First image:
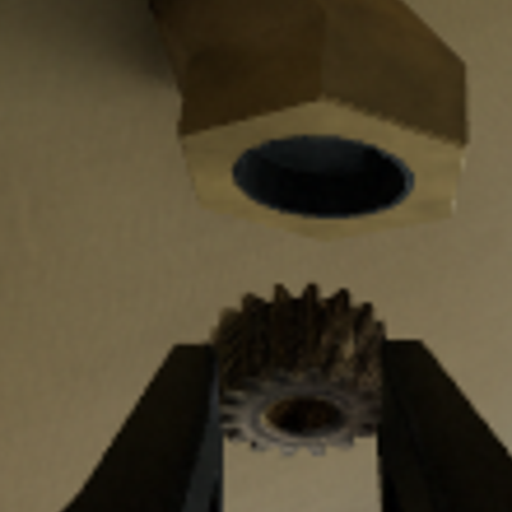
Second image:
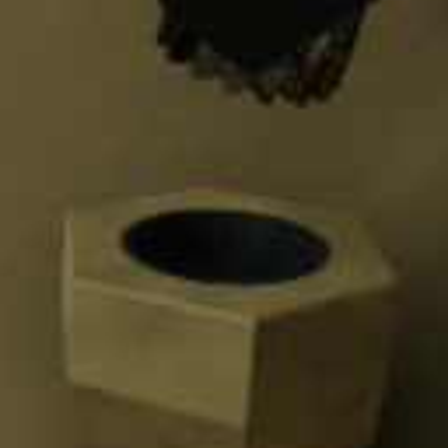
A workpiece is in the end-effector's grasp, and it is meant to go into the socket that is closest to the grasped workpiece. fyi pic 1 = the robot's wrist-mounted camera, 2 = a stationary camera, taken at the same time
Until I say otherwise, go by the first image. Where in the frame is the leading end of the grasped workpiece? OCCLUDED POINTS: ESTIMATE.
(298, 335)
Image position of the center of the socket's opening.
(323, 180)
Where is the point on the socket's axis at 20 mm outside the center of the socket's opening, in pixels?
(313, 327)
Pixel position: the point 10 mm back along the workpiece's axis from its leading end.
(300, 409)
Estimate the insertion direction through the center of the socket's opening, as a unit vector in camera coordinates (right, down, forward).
[0.05, -0.87, 0.49]
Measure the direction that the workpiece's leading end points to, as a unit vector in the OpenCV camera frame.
[-0.04, -0.71, 0.70]
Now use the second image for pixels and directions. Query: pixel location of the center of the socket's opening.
(225, 244)
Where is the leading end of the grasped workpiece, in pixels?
(247, 58)
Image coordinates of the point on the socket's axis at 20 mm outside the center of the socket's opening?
(237, 72)
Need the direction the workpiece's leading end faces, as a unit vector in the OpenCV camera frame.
[-0.24, 0.82, 0.52]
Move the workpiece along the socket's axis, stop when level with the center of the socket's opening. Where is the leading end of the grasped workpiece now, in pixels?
(235, 240)
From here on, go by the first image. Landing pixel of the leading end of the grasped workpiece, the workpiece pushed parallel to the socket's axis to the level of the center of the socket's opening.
(309, 178)
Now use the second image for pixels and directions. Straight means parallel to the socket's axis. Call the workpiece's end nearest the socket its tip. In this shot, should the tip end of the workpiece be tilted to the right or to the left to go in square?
It should be tilted to the right.
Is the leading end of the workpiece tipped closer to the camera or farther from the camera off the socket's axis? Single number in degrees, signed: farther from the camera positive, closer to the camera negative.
11
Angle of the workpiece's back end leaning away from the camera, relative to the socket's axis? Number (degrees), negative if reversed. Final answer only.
-11
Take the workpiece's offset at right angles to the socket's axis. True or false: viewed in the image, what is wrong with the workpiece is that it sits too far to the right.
True
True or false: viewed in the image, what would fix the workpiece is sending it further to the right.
False
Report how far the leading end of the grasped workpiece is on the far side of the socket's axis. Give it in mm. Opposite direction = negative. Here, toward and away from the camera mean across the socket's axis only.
1.5
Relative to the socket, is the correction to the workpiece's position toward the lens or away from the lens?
Toward the lens
